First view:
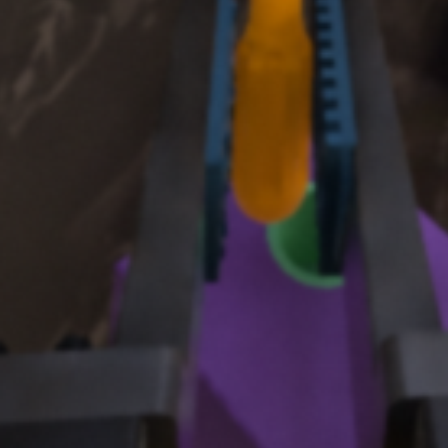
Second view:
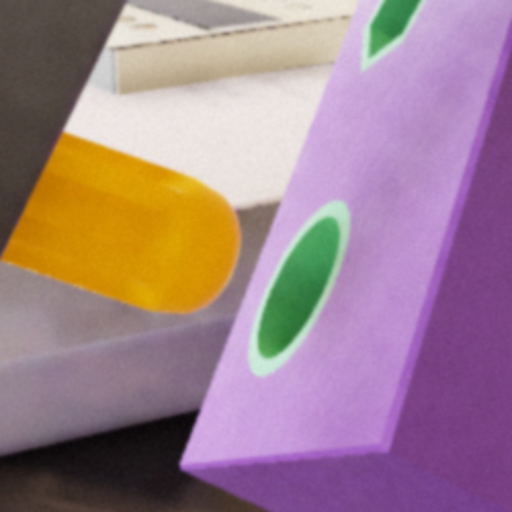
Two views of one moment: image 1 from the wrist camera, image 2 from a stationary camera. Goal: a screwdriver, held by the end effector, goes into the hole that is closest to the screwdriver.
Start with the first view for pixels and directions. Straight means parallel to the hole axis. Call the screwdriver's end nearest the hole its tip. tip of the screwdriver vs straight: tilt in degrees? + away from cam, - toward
-6°
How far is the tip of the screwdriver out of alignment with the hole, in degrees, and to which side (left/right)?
6 degrees, right
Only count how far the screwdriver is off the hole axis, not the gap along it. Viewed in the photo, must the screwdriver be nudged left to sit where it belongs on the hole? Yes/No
No
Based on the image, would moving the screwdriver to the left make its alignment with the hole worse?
Yes
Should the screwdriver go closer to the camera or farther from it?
Farther
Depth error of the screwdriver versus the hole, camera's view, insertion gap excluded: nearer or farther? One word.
nearer
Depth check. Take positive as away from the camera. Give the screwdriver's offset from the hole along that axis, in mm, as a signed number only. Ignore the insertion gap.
-5.5
